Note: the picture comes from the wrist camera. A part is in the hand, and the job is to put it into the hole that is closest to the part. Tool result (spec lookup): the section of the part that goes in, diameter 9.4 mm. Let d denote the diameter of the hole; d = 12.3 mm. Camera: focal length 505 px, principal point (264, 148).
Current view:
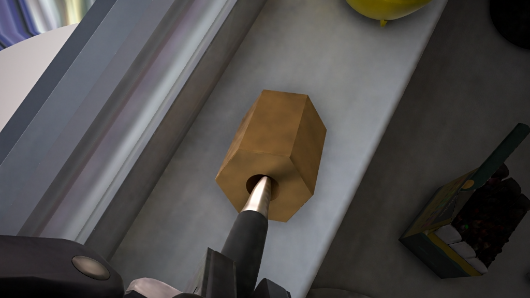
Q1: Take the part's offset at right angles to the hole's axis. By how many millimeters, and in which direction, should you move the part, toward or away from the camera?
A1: 4.9 mm away from the camera
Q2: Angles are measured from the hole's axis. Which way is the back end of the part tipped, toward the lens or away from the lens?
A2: Toward the lens
